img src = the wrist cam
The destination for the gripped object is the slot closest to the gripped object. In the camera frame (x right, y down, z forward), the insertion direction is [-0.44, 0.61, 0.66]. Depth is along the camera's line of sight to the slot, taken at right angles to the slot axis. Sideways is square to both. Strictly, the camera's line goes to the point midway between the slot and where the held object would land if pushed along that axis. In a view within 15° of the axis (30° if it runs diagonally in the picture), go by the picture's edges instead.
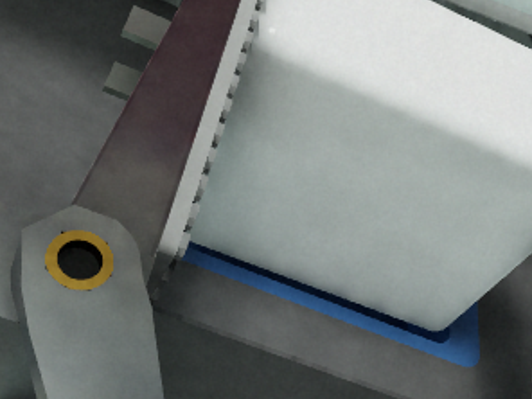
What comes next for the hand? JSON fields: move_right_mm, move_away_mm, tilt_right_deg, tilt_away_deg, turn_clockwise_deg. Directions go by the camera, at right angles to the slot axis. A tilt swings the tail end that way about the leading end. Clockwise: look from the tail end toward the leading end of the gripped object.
{"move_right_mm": 0.8, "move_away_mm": 2.8, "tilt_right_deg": -1, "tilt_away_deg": 6, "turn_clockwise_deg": 0}

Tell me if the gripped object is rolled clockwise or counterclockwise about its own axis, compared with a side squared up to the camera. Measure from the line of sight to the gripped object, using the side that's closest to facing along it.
counterclockwise
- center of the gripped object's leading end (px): (312, 235)
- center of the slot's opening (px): (316, 237)
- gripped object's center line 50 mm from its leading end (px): (447, 57)
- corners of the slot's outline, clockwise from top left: (186, 129), (448, 240), (450, 348), (151, 233)
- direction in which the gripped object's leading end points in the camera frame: [-0.42, 0.54, 0.73]
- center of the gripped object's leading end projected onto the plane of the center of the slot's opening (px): (307, 242)
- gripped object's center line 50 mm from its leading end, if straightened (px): (452, 40)
